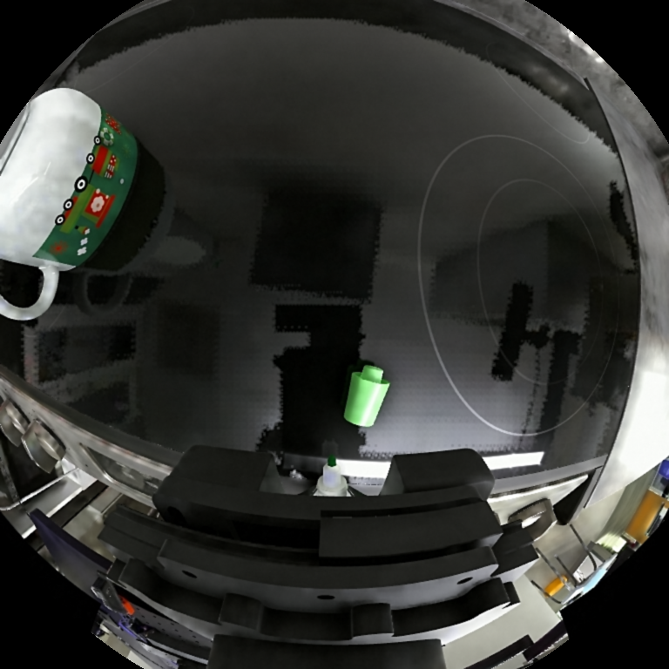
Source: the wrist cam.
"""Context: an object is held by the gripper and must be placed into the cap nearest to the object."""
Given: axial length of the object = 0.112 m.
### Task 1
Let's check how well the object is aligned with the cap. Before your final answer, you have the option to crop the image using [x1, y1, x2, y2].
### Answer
[270, 400, 410, 540]
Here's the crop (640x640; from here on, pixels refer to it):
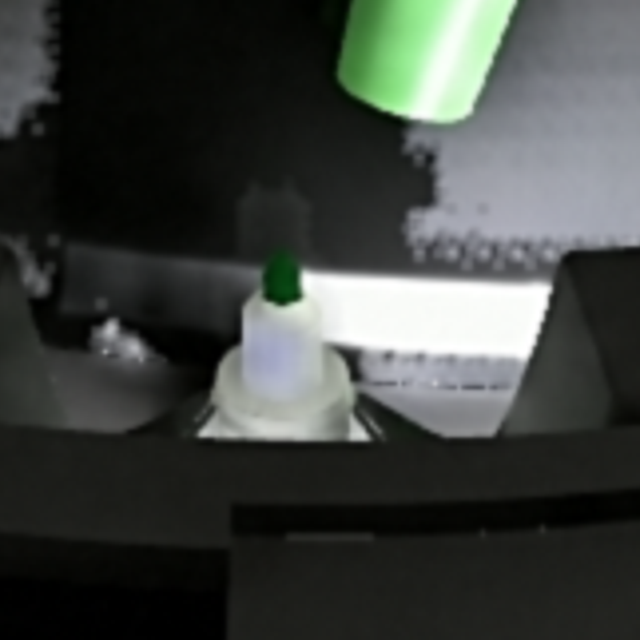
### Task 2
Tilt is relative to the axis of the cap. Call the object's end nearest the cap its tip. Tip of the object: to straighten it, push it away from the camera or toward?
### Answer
Away
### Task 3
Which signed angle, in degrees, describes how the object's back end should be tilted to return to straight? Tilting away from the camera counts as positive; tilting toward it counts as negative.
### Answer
-10°
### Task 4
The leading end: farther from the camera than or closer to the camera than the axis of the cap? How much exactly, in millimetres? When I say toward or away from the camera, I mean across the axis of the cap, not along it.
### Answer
7.5 mm closer
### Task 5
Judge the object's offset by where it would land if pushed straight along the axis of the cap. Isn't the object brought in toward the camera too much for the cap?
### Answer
Yes
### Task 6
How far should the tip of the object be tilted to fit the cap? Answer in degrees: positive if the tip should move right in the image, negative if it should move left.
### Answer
+13°
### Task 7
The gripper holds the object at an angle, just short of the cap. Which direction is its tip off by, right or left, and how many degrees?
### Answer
Left, 13 degrees
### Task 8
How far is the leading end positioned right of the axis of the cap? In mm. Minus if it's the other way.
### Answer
-7.7
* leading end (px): (281, 253)
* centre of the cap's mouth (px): (404, 90)
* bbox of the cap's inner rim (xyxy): [342, 64, 465, 118]
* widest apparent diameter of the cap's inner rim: 127 px
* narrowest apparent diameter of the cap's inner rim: 43 px
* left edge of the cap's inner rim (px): (343, 73)
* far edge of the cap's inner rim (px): (408, 70)
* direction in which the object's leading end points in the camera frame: [0.00, -0.98, -0.20]
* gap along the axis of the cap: 20.4 mm
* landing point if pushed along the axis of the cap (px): (329, 94)
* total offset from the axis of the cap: 10.8 mm
